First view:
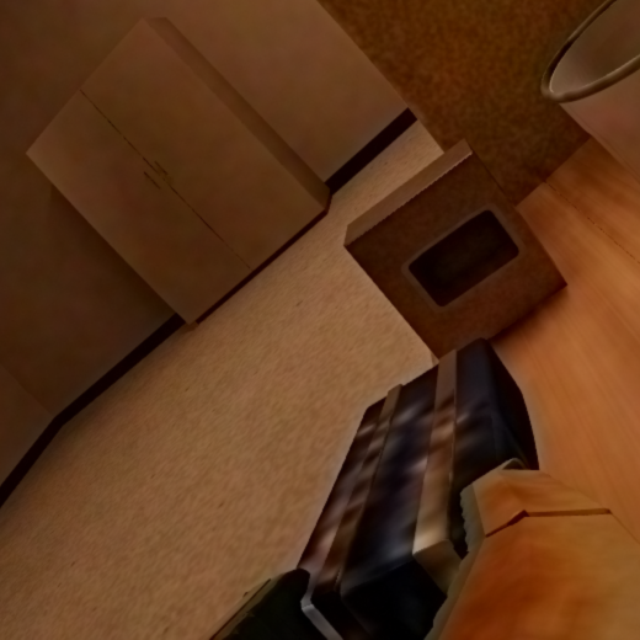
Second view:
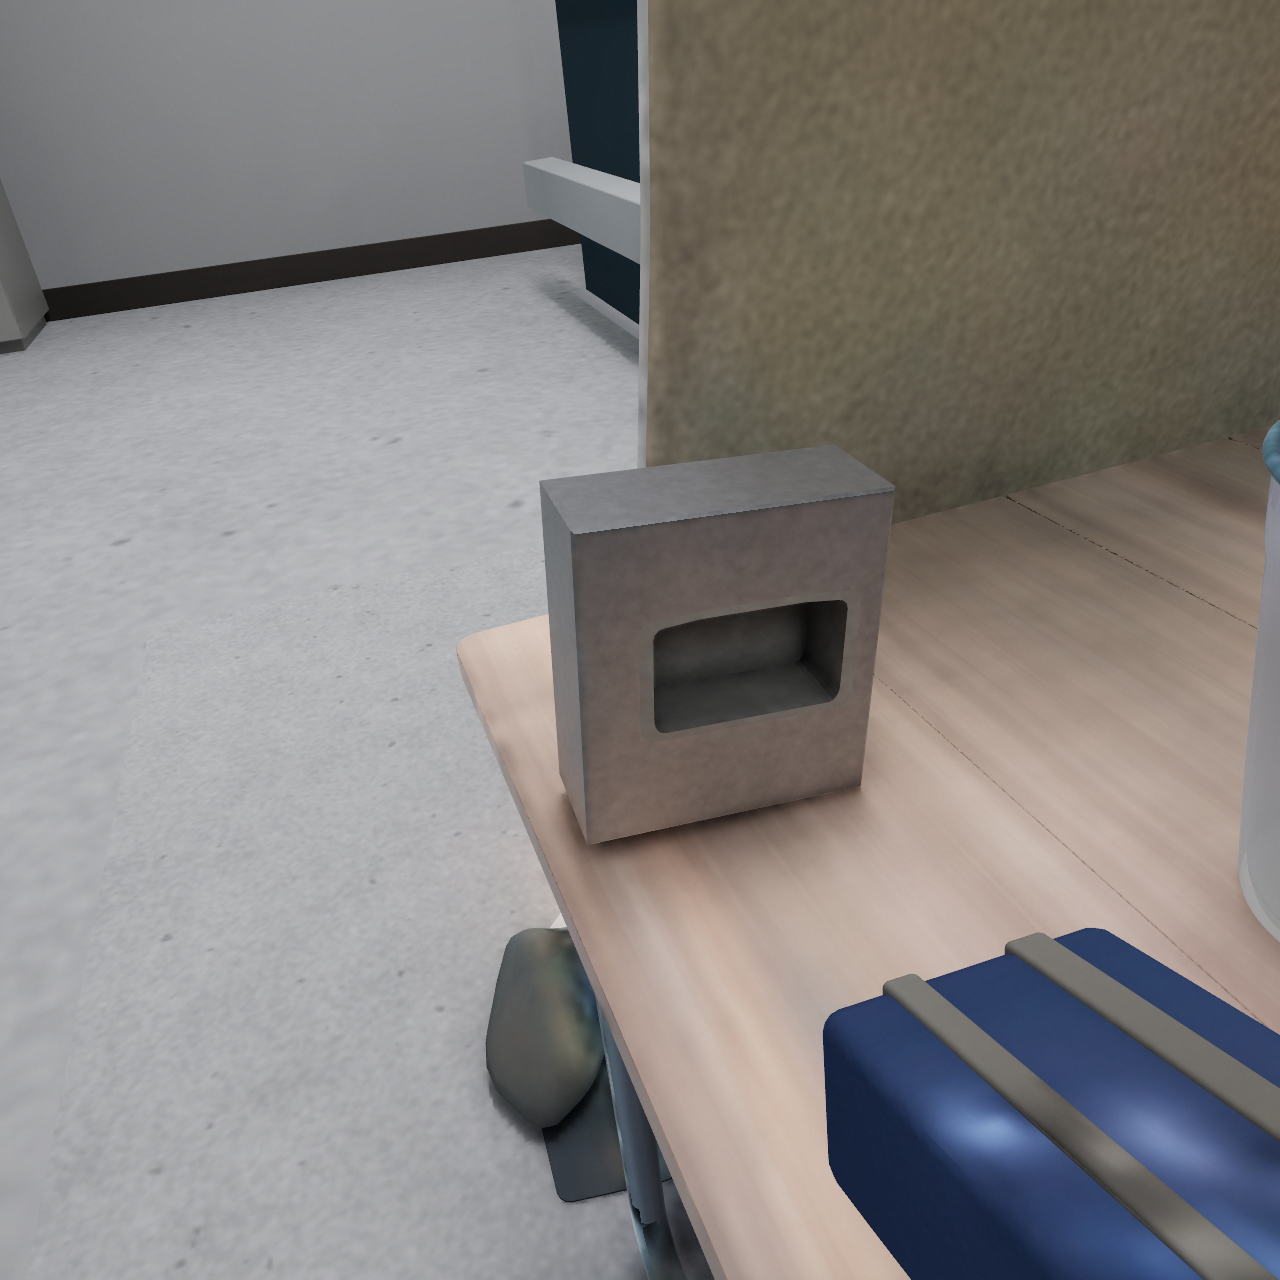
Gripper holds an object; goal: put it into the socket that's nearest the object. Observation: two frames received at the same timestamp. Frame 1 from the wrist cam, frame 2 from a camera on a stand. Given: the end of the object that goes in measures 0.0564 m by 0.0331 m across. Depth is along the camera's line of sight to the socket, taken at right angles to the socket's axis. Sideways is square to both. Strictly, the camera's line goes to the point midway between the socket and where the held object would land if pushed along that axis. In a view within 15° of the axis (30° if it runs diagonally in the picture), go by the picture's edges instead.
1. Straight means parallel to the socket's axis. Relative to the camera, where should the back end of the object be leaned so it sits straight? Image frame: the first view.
Away from the camera

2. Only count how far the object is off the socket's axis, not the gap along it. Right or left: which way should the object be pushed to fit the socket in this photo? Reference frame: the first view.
It should be pushed to the right.

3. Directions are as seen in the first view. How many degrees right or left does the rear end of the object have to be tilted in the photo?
2° right.

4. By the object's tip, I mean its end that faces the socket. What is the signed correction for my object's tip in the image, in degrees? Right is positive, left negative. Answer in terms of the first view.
-2°
